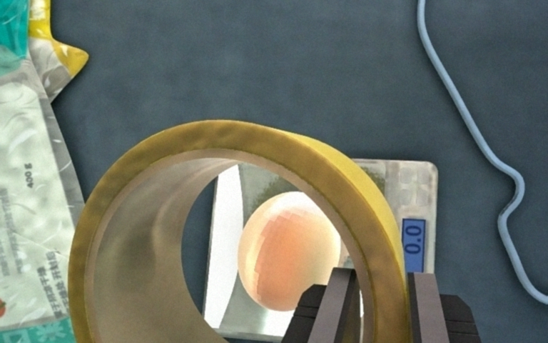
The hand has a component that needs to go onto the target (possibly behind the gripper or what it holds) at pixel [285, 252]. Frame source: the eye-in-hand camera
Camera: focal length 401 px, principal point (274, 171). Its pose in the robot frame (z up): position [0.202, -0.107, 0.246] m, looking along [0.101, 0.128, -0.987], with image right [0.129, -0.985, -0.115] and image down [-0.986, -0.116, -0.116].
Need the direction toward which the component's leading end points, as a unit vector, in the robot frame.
[0.17, -0.16, -0.97]

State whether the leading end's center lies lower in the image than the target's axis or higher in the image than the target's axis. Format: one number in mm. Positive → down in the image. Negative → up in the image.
+1

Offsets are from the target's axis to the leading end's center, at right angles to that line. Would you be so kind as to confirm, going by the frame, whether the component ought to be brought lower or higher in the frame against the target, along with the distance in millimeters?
Higher, 1 mm

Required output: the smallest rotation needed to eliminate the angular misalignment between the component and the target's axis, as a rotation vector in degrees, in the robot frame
[9, 10, 0]

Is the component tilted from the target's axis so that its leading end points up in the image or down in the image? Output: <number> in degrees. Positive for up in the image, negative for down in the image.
+8

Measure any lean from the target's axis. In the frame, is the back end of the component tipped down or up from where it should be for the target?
down

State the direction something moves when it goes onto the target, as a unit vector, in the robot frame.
[0.00, 0.00, -1.00]

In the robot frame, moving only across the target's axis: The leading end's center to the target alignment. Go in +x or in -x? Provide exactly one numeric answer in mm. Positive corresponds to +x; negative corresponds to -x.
+2

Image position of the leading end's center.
(270, 259)

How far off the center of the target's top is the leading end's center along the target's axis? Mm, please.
Can't tell exactly from nearly end-on: probably 13 to 32 mm. A look from the side would settle it.

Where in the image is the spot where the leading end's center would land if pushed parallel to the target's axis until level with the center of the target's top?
(275, 255)

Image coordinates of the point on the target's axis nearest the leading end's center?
(281, 255)
